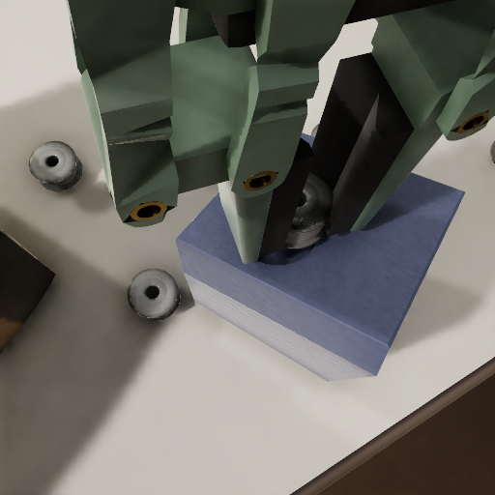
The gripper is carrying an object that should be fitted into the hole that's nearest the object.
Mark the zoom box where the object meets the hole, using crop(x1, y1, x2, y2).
crop(170, 150, 360, 340)
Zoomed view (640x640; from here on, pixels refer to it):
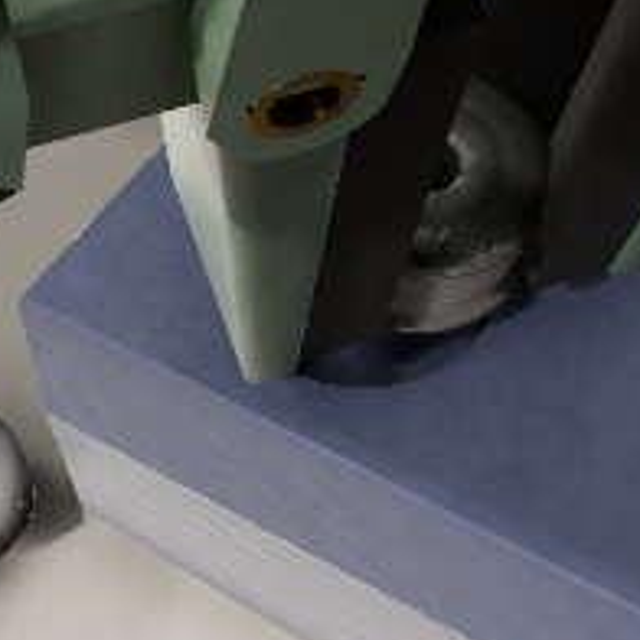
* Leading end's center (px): (411, 229)
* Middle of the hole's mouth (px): (360, 278)
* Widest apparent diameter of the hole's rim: 269 px
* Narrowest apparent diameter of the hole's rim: 205 px
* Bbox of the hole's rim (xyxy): [226, 180, 495, 386]
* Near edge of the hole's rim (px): (354, 386)
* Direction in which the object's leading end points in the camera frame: [-0.02, 0.45, 0.89]
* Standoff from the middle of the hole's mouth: 4.5 mm
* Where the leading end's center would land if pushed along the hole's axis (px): (409, 261)
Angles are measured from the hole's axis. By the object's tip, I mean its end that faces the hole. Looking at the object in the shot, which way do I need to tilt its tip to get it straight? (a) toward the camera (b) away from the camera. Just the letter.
a
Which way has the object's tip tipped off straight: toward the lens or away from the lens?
Away from the lens, by 11°.
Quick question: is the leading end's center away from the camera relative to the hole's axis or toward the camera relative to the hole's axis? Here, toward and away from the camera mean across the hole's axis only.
Away
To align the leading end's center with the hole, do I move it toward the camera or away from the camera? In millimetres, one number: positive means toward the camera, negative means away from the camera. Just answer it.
2.3
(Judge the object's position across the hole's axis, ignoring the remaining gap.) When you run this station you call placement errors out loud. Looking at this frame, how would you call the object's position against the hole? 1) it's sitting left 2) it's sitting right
2
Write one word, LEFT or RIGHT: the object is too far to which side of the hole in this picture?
RIGHT
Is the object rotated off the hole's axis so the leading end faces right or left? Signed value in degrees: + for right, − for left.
-4
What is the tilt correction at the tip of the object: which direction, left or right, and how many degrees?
Right, 4°
